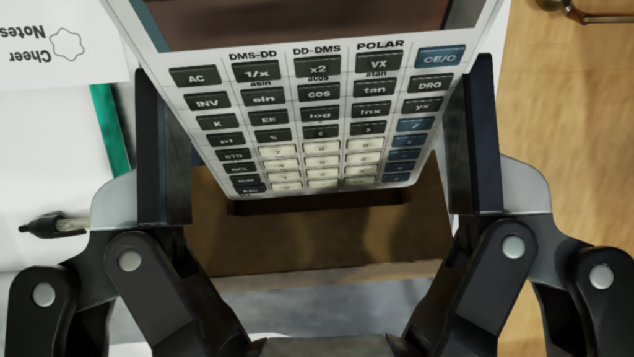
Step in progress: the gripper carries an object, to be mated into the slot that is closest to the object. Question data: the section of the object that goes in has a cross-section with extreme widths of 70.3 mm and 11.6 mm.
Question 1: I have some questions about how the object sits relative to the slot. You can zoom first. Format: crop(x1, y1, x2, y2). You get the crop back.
crop(190, 0, 490, 300)
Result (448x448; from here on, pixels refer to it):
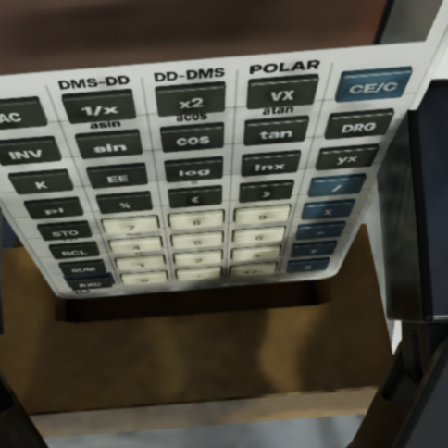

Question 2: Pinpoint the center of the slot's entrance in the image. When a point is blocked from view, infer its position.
[192, 287]

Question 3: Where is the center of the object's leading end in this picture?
[195, 270]

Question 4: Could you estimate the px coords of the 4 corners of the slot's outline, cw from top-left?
[55, 270], [323, 251], [332, 304], [55, 324]

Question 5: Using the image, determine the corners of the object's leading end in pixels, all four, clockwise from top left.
[63, 261], [324, 239], [330, 279], [63, 300]

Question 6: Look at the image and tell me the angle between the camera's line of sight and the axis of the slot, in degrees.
23

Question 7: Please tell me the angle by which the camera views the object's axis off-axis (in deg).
20

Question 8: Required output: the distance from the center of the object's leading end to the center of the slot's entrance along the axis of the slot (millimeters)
12

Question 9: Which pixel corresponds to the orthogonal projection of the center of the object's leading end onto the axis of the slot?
[192, 268]

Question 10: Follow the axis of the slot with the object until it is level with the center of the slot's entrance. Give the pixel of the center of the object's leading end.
[195, 288]

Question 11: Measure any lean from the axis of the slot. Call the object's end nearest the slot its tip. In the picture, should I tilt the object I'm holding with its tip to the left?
Yes

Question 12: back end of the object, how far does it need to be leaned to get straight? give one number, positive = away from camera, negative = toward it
+5°
